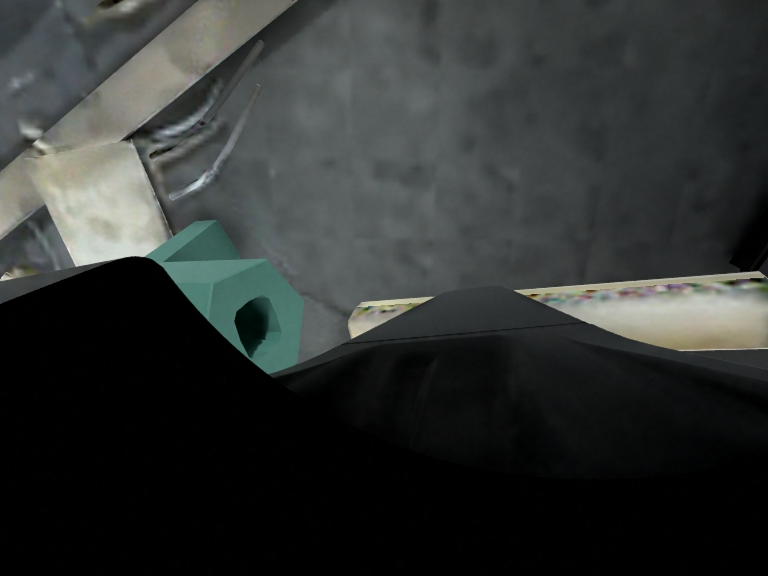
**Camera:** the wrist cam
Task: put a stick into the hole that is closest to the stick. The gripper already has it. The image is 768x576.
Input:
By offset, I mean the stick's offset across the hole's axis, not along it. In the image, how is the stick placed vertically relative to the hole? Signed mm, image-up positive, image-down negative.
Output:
+1.1 mm
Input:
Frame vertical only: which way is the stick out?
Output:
Toward the top
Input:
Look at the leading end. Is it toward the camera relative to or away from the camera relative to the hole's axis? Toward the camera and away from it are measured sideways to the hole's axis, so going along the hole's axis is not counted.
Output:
away
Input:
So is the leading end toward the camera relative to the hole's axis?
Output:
no
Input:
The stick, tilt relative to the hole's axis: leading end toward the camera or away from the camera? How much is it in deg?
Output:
9 degrees toward
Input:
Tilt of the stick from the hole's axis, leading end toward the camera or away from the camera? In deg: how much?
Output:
9 degrees toward
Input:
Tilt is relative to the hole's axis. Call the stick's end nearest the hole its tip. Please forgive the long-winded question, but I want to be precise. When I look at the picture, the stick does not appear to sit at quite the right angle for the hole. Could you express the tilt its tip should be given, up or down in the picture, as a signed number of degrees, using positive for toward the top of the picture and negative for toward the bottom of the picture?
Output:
+6°
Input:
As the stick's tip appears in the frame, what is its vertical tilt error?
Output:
Tip tilted down
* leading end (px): [357, 330]
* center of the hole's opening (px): [259, 327]
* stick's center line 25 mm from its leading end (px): [474, 324]
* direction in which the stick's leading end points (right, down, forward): [-0.91, 0.08, 0.41]
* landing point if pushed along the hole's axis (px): [284, 324]
